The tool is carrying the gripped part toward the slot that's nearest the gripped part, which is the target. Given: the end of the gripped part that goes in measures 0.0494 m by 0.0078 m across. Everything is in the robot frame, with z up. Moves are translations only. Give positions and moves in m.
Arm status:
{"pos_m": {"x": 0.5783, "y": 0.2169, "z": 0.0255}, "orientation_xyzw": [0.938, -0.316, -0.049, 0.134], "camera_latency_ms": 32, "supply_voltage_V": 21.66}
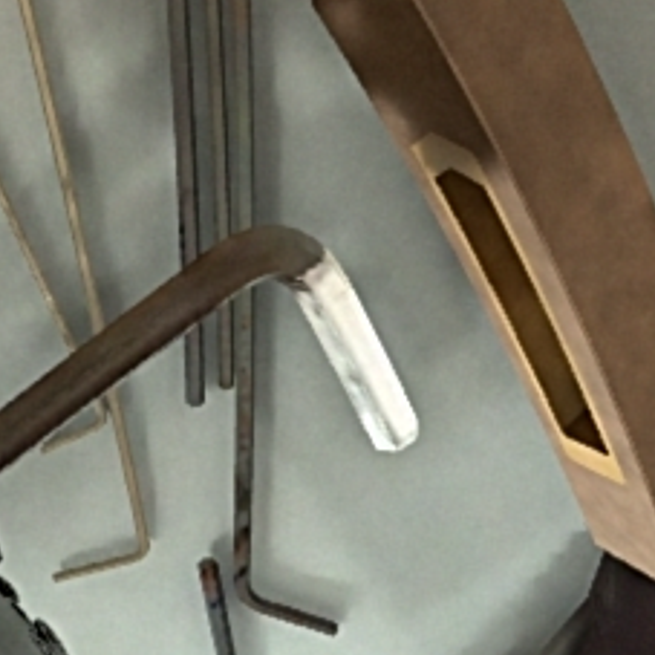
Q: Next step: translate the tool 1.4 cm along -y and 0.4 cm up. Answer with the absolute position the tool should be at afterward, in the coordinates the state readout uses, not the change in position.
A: {"x": 0.5783, "y": 0.2029, "z": 0.0295}
